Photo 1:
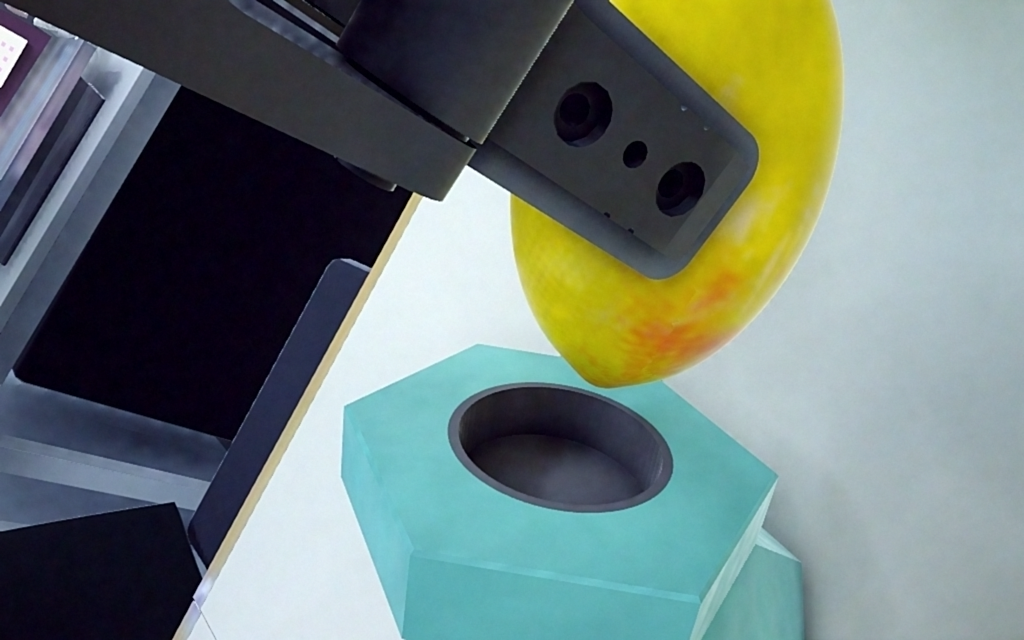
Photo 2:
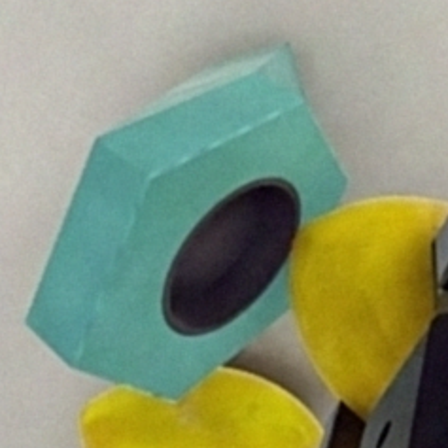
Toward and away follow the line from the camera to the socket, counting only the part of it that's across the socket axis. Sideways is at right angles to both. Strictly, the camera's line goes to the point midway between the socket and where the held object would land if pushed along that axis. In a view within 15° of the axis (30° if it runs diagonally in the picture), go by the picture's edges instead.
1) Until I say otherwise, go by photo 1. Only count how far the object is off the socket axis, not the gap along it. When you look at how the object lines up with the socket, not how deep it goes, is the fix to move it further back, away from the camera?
No
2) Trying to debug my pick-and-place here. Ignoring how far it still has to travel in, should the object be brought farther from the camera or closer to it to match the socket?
Closer
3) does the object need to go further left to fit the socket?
yes
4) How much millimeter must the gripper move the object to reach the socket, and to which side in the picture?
4.7 mm to the left
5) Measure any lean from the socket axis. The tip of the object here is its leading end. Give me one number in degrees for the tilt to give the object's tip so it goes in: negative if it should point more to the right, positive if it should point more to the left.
-6°
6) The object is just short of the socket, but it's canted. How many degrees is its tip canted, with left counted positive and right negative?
+6°
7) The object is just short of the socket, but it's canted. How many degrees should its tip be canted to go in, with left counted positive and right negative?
-6°
